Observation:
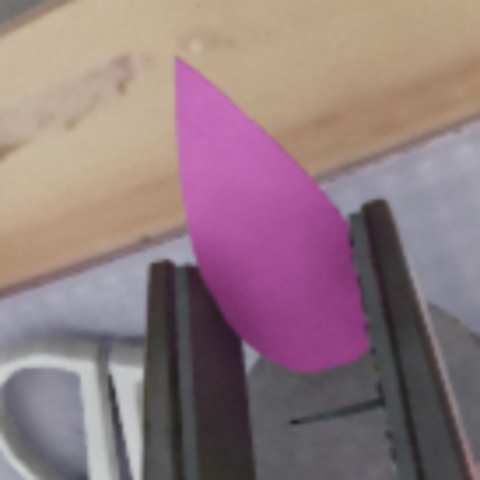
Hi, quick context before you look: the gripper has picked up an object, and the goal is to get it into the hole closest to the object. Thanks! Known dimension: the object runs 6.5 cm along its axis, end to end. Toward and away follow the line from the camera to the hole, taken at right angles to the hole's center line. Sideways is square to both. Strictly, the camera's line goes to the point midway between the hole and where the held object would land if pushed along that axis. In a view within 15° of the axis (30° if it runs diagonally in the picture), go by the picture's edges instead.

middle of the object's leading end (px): [332, 365]
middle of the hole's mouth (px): [356, 408]
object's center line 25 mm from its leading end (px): [282, 267]
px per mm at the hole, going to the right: 5.2
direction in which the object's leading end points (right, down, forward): [0.38, 0.83, 0.40]
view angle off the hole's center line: 30 degrees
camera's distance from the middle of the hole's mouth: 15.1 cm
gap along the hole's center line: 13.7 mm
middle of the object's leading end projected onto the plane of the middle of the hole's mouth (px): [354, 397]
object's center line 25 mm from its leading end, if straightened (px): [282, 292]
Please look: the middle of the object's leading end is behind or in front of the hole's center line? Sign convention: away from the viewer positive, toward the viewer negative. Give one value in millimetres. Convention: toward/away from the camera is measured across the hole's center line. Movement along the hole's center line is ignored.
2.4
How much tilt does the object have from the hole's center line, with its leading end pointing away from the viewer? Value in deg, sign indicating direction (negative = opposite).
-11
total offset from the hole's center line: 2.6 mm
